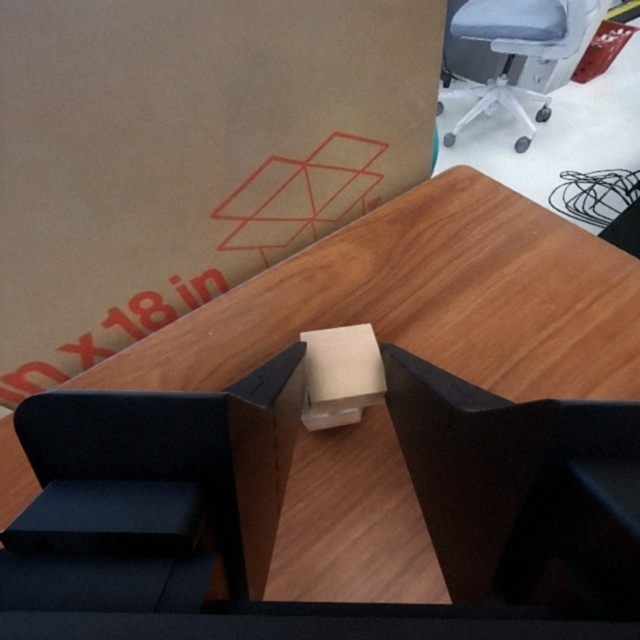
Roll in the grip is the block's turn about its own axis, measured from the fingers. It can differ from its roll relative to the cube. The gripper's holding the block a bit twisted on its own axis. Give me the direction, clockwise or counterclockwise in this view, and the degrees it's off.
Counterclockwise, 10°
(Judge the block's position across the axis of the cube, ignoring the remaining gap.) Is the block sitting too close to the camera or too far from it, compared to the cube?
Too close
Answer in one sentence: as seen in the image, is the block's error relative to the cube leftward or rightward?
Its error is rightward.
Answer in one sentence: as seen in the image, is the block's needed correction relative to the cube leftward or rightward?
Its needed correction is leftward.
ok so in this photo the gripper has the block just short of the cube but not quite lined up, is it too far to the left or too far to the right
too far to the right
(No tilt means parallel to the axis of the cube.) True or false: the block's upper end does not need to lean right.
true
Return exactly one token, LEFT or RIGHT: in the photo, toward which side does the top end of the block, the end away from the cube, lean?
RIGHT
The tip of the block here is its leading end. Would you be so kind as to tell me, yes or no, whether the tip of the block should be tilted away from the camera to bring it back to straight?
Yes
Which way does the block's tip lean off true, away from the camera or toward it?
Toward
